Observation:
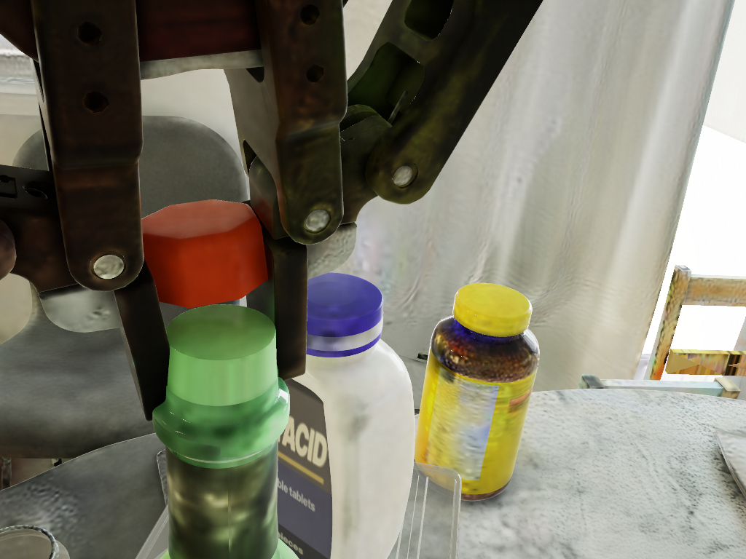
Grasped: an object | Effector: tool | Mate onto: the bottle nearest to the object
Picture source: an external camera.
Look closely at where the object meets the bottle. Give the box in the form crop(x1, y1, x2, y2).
crop(80, 150, 330, 400)
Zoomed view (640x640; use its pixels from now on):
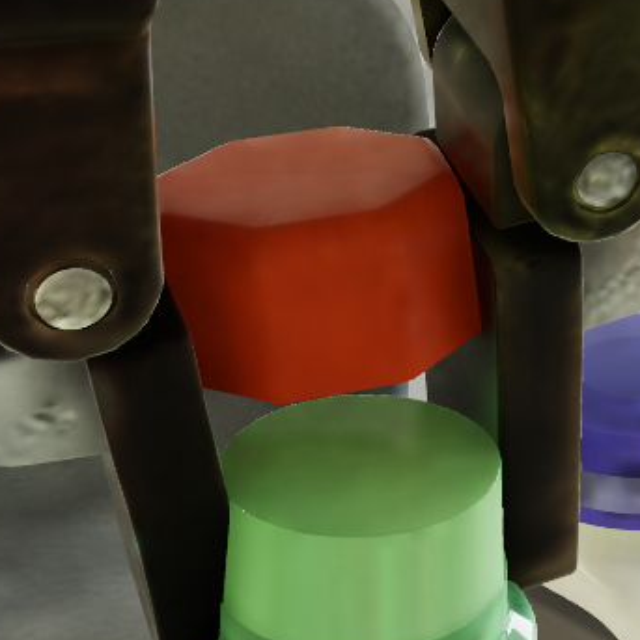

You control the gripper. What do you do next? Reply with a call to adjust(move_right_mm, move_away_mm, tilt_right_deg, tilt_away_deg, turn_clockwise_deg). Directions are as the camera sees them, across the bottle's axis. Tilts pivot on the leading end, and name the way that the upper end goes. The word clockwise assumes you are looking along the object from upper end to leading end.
adjust(2.5, -6.6, 7, -2, 0)
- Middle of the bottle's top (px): (361, 460)
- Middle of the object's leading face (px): (326, 331)
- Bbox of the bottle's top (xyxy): [215, 393, 502, 536]
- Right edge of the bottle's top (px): (502, 454)
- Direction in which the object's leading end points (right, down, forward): [0.04, 0.90, 0.44]
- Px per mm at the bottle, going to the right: 13.0
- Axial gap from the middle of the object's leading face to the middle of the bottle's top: 8 mm
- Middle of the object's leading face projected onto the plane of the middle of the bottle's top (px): (328, 419)
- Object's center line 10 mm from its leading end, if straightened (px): (323, 216)
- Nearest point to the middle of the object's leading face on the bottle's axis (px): (359, 369)
